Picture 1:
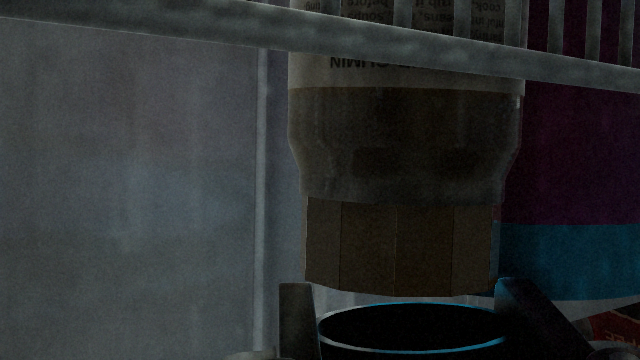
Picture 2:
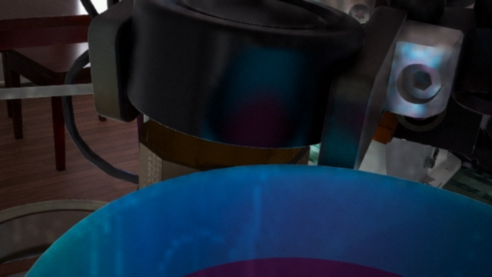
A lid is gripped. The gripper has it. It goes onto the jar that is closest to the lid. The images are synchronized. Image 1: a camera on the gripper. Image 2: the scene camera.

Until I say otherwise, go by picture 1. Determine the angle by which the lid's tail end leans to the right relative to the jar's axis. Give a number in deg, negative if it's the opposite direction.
+4.2

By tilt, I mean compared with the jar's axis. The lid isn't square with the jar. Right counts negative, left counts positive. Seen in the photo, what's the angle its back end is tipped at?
-4.2°

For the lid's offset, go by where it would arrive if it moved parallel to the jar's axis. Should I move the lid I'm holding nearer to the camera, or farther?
I should move it nearer.

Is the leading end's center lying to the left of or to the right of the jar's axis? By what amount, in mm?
3 mm right

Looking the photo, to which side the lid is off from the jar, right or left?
Right

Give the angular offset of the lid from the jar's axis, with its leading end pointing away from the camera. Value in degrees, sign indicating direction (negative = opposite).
+0.8

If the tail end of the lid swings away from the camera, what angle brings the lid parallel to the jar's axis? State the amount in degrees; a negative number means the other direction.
+0.8
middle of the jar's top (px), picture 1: [398, 277]
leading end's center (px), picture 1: [412, 324]
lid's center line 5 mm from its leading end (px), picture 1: [413, 348]
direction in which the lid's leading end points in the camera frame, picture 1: [-0.04, -1.00, -0.06]
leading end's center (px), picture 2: [237, 101]
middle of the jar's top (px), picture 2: [225, 135]
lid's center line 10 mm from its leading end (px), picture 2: [244, 54]
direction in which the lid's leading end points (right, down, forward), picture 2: [-0.16, 0.91, 0.40]
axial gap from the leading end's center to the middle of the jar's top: 11 mm
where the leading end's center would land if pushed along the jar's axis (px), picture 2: [233, 152]
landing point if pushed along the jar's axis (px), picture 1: [414, 269]
